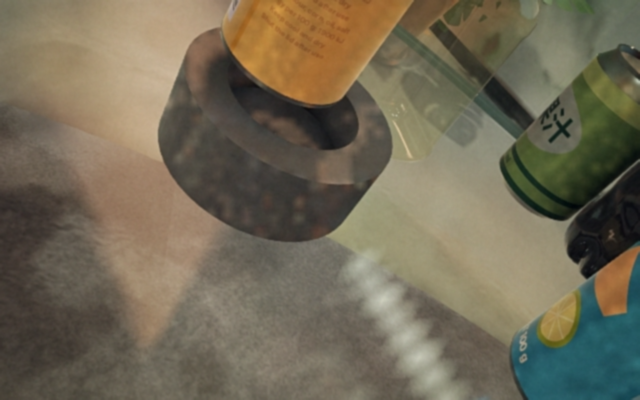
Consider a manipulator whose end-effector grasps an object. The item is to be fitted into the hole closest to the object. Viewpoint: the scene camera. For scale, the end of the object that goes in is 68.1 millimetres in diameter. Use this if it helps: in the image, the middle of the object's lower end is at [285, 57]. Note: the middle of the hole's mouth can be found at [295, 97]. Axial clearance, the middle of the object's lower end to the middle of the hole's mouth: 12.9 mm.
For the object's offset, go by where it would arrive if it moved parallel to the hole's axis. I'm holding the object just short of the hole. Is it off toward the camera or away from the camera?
It's off away from the camera.
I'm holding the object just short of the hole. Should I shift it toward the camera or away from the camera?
I should shift it toward the camera.
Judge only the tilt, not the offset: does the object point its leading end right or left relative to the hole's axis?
Left
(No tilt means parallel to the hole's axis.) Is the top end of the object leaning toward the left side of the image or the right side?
Right side
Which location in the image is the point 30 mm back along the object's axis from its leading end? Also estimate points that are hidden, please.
[315, 7]
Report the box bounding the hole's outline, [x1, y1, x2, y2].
[227, 50, 358, 150]
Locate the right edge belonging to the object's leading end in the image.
[343, 95]
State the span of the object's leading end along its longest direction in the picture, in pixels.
143 px
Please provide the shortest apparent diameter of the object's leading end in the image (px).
71 px
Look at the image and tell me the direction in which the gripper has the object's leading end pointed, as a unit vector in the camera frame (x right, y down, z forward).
[-0.50, 0.60, 0.63]
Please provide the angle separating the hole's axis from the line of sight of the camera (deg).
58°
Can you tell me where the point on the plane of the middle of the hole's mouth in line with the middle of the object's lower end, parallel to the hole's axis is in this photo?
[274, 78]
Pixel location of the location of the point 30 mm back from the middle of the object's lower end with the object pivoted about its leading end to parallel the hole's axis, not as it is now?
[312, 5]
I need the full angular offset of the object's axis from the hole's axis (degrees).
3°
